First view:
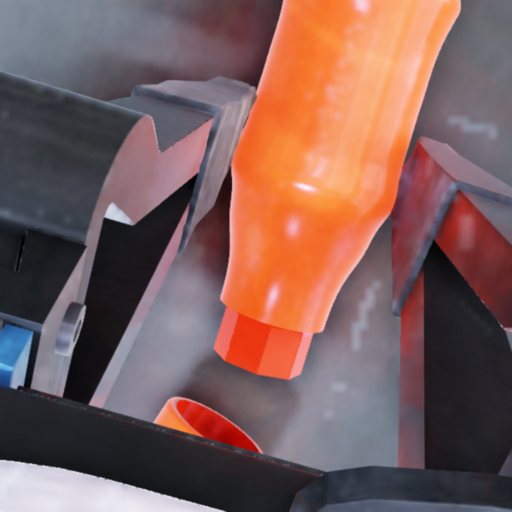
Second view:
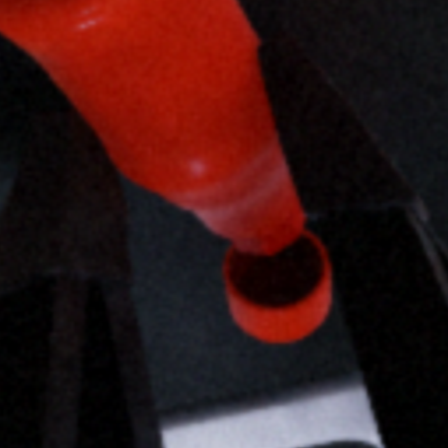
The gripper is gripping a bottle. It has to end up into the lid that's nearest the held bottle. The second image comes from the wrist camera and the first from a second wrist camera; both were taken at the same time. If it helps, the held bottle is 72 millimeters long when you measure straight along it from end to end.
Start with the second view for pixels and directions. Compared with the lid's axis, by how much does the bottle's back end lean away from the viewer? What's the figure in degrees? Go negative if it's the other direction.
-3
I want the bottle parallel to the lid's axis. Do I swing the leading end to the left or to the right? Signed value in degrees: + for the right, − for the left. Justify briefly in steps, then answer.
Leading end at (267, 217)
50 mm back along its center line: (147, 39)
If it were straight, that would be at (242, 5)
The difference has a component of 98.7 px to the left
At about 7.09 px/mm, that's 98.7 / 7.09 = 13.9 mm
Its back end leans asin(13.9 / 50) = 16° that way, so its leading end points to the right
Final answer: -16
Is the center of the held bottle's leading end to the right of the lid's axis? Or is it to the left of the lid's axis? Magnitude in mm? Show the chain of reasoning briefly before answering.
Leading end at (267, 217), lid at (275, 265)
Gap along the axis ≈ 13.3 mm
Pushed straight in, it lands at (271, 259)
Its miss has a component of 3.3 px to the left
Scale that way ≈ 5.25 px/mm
Offset = 3.3 / 5.25 = 0.6 mm
Final answer: left, 0.6 mm
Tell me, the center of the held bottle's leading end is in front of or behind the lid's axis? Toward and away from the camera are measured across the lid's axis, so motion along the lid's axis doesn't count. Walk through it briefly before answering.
The second view: leading end at (267, 217), lid at (275, 265)
The first view: leading end at (257, 361), lid at (218, 429)
Let g be the gap along the axis, d the offset away from the second view's camera, and s the offset to the right in the second view
s ≈ -0.6 mm
In the second view it looks 8.6 mm out along the axis: 0.55 g + 0.83 d = 8.6
In the first view it looks 13.2 mm out along the axis: 0.97 g + 0.25 d + 0.04 s = 13.2
Solving: g = 13.2 mm, d = 1.6 mm
Final answer: behind
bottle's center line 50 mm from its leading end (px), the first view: (342, 88)
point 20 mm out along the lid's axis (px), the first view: (281, 333)
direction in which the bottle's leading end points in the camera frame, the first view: [-0.30, 0.95, 0.07]
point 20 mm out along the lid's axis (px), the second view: (268, 200)
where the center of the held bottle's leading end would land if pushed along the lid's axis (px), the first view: (215, 425)
